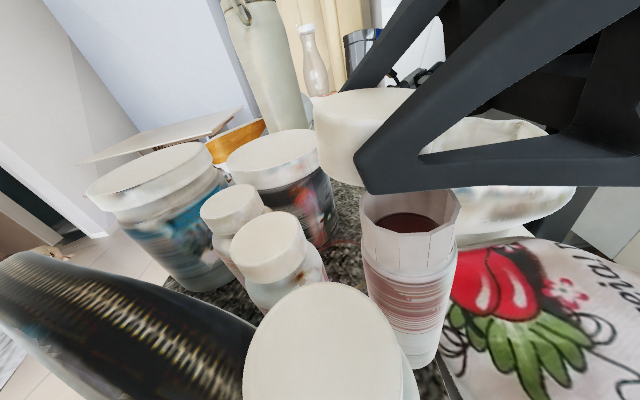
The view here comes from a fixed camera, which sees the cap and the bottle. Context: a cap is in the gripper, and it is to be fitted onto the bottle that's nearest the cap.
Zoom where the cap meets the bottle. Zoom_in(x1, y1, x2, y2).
zoom_in(270, 70, 520, 320)
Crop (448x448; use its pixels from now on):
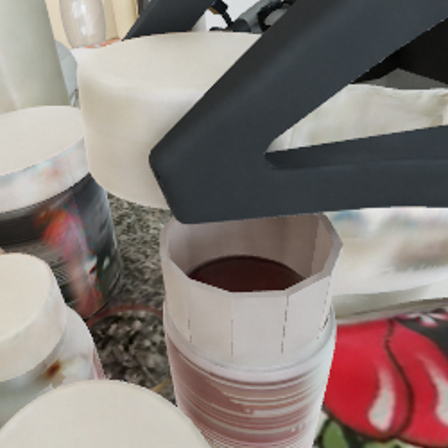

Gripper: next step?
Tilt the cap's top 8° to the left, pivoting on its leading end. Shift the cap 11.8 mm to the right and 10.7 mm nearer to the camera. Then slide it straight on.

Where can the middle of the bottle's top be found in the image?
(242, 236)

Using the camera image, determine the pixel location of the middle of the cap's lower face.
(180, 161)

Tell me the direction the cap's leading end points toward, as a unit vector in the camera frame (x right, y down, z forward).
[0.10, 0.78, 0.62]

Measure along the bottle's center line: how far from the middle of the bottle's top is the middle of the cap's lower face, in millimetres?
12.9 mm

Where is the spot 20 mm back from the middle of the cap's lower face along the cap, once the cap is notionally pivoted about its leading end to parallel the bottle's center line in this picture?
(171, 64)

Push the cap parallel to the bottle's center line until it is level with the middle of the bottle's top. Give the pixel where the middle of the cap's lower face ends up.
(185, 210)

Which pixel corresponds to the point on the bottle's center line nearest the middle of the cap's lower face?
(243, 182)
